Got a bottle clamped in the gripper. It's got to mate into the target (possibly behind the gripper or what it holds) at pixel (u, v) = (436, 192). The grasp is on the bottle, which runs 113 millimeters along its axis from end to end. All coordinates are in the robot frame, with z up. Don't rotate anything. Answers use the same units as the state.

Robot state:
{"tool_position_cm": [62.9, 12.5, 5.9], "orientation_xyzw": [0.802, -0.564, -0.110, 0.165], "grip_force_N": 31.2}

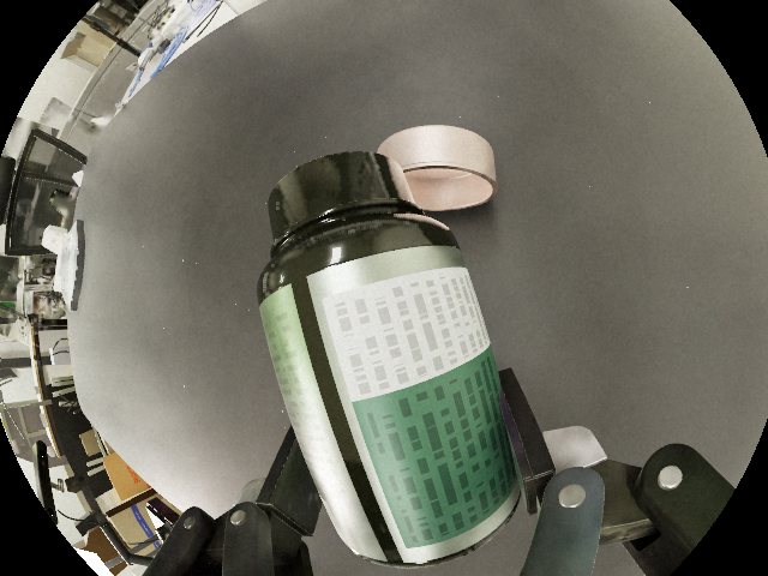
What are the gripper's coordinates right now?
[62.9, 12.5, 5.9]
